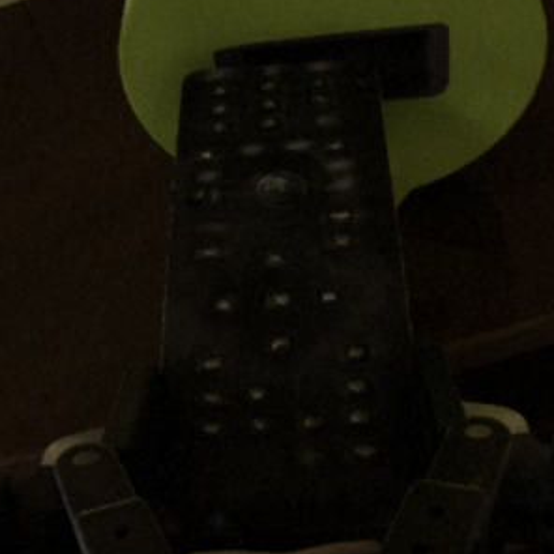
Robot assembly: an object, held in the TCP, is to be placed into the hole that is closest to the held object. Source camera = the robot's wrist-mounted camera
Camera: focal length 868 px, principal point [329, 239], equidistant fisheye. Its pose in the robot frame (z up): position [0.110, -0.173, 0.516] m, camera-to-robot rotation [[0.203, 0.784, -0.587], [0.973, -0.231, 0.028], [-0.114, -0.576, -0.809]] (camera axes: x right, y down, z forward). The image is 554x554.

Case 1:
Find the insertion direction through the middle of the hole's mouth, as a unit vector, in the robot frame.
[-0.99, 0.16, 0.00]
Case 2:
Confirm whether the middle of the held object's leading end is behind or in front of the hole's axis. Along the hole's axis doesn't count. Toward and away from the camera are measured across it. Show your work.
Leading end at [281, 89], hole at [334, 71]
Gap along the axis ≈ 4.1 mm
Pushed straight in, it lands at [281, 79]
Its miss has a component of 5.9 px away from the viewer
Scale that way ≈ 2.34 px/mm
Offset = 5.9 / 2.34 = 2.5 mm
Answer: Behind
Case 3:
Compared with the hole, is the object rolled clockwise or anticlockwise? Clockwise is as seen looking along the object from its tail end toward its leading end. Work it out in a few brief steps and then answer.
Across its leading end, its midline runs from [194, 95] to [369, 83]
Matched to the hole, that would run from [195, 100] to [368, 78]
So it's rolled about 4° clockwise
Answer: Clockwise
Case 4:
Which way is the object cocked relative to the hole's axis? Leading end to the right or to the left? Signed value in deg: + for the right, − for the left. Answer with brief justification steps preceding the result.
Leading end at [281, 89]
50 mm back along its center line: [284, 216]
If it were straight, that would be at [283, 218]
The difference has a component of 1.2 px to the right
At about 3.71 px/mm, that's 1.2 / 3.71 = 0.3 mm
Its tail end leans asin(0.3 / 50) = 0° that way
Answer: 0
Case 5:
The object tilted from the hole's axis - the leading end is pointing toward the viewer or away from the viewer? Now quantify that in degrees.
1 deg away
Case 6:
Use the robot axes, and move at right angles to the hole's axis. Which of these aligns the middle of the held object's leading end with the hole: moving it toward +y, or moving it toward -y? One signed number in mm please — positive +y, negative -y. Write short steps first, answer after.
Move to the right ≈ 16.7 mm, along [0.16, 0.98, -0.10]
Move away from the viewer ≈ -2.5 mm, along [-0.02, -0.10, -1.00]
y: 16.7 × 0.98 + -2.5 × -0.1 = 16.6 mm
Answer: 16.6
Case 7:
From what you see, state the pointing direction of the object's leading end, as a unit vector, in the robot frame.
[-0.99, 0.15, -0.02]
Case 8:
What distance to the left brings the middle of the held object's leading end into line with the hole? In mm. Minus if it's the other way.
-16.7
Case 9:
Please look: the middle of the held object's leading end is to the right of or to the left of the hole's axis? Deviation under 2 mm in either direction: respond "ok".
Left
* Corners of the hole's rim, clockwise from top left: [231, 52], [430, 29], [432, 91], [246, 111]
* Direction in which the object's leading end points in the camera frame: [-0.05, -0.80, 0.60]
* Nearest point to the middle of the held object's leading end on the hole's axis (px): [335, 80]
